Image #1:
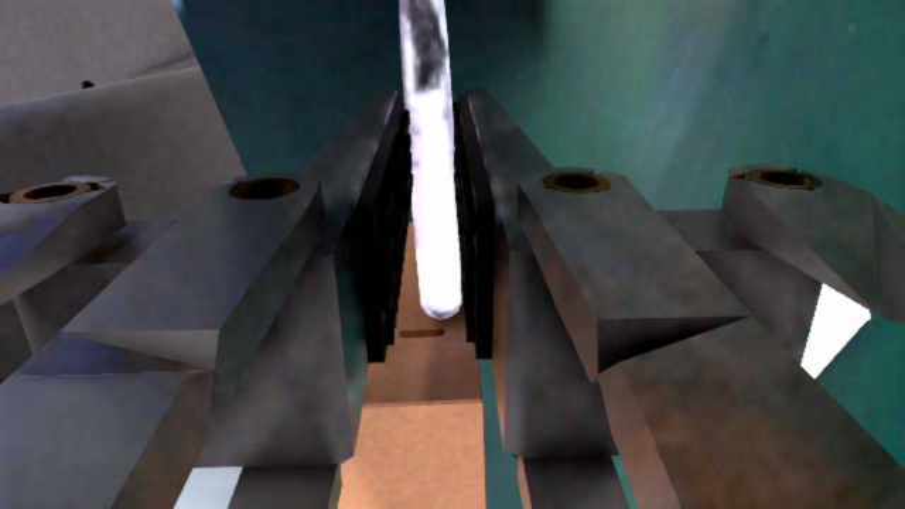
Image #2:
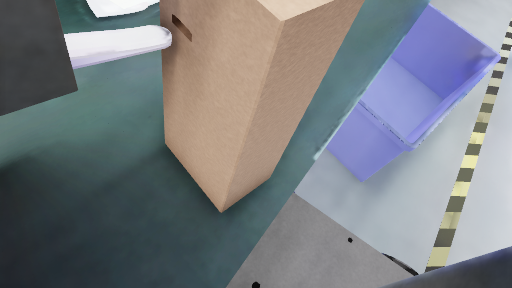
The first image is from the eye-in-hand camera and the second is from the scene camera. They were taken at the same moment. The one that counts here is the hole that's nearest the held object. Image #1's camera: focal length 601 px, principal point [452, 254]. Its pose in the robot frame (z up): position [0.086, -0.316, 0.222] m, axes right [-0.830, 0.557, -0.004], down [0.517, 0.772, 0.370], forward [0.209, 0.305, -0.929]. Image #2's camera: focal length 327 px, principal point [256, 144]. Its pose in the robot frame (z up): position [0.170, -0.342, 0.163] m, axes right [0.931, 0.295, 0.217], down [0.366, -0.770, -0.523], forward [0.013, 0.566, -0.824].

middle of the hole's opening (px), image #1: [421, 333]
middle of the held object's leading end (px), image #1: [442, 315]
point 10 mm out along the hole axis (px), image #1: [419, 297]
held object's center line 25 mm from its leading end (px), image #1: [436, 233]
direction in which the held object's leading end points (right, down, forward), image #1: [0.04, 0.84, 0.54]
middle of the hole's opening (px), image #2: [181, 27]
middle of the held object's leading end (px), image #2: [168, 33]
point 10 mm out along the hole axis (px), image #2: [154, 36]
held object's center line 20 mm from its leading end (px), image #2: [113, 43]
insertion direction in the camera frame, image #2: [0.74, -0.47, 0.49]
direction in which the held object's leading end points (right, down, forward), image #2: [0.68, -0.36, 0.64]
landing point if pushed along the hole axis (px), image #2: [172, 32]
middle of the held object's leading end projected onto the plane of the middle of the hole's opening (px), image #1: [442, 321]
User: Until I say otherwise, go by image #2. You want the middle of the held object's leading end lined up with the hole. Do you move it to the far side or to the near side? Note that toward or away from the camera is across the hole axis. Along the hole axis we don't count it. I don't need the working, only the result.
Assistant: near side
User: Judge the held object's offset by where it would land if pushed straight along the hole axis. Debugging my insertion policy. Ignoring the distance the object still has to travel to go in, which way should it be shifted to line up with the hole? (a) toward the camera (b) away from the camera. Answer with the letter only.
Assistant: a
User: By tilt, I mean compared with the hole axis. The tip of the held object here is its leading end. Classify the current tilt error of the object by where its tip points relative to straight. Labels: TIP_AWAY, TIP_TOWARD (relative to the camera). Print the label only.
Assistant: TIP_AWAY
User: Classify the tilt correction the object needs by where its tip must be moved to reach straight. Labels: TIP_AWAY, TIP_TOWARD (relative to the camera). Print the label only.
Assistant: TIP_TOWARD
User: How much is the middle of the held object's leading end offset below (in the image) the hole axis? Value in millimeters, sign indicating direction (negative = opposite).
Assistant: 0.7
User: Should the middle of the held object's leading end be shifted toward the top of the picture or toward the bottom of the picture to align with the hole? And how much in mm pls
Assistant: 0.7 mm up
